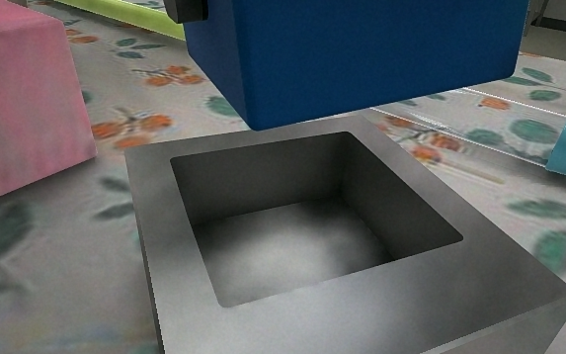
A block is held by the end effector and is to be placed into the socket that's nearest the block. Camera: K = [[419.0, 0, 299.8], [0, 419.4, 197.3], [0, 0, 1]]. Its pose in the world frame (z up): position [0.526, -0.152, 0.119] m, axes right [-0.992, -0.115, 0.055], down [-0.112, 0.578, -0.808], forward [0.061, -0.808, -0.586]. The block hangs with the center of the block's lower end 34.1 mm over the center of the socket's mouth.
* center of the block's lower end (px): (330, 67)
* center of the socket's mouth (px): (302, 194)
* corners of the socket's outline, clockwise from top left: (168, 158), (348, 130), (467, 240), (219, 311)
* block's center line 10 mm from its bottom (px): (329, 27)
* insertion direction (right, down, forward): [-0.06, 0.81, 0.59]
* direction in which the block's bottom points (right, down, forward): [0.05, 0.83, 0.55]
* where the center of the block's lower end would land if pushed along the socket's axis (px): (319, 174)
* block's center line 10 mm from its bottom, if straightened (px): (334, 27)
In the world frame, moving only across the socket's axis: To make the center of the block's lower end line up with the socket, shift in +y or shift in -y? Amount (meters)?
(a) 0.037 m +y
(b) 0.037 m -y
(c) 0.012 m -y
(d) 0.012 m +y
d
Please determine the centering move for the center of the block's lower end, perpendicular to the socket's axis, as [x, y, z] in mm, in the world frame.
[4.0, 11.8, 0.0]
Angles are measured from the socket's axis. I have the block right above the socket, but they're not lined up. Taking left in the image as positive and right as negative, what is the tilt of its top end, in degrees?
6°
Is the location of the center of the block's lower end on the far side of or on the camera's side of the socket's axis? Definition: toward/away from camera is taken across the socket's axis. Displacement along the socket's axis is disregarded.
far side
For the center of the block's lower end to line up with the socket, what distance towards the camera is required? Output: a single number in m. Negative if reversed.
0.012
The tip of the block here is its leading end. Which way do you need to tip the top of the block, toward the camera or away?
toward
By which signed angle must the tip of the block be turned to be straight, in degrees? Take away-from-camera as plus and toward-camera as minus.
+2°
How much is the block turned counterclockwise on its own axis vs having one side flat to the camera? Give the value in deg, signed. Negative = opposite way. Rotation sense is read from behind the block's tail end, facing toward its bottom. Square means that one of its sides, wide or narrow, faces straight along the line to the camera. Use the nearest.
26
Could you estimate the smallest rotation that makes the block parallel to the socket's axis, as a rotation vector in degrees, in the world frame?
[-2, -6, 0]
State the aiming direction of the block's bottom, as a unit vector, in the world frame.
[-0.11, 0.03, -0.99]
